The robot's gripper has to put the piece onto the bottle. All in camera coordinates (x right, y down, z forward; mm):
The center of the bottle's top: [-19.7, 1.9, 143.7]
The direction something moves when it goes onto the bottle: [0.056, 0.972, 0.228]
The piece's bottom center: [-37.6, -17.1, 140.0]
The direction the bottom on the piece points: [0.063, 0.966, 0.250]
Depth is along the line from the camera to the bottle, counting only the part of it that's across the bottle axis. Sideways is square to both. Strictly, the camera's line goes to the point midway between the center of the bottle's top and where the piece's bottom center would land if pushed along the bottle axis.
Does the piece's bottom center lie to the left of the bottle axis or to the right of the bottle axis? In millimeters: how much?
16 mm left

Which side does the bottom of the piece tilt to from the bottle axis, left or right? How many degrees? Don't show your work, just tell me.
1° right

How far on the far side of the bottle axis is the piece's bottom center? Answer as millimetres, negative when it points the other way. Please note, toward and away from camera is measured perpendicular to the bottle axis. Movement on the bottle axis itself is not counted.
4

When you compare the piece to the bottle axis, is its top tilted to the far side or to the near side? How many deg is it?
1° to the near side
